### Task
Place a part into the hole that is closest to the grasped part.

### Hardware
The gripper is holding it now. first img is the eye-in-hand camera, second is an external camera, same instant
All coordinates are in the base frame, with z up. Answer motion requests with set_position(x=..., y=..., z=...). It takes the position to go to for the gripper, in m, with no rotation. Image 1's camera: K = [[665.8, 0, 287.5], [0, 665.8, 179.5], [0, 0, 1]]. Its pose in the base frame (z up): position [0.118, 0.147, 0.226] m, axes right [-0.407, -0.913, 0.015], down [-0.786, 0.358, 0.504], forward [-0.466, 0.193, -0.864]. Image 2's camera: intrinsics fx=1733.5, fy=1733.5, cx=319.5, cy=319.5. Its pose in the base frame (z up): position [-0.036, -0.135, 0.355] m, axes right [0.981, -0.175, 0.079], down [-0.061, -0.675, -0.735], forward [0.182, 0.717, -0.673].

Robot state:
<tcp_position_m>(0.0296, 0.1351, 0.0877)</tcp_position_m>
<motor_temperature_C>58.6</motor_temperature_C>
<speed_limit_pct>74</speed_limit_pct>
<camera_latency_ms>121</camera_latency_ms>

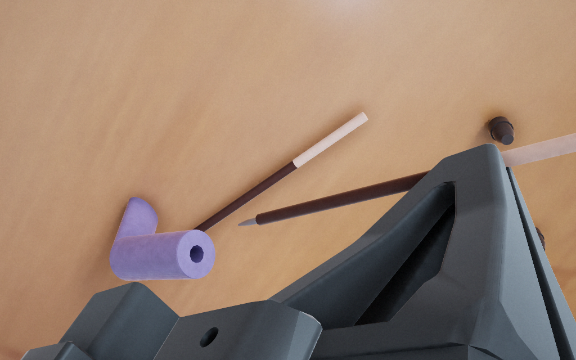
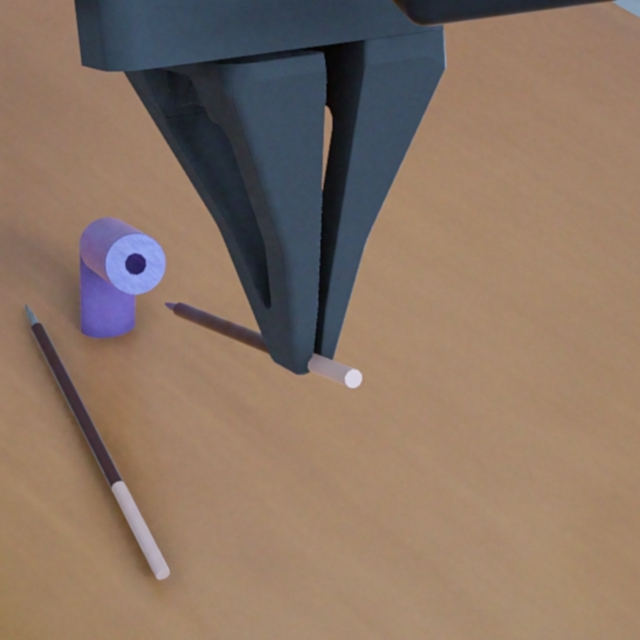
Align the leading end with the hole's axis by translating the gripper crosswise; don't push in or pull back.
set_position(x=0.0255, y=0.1395, z=0.0953)
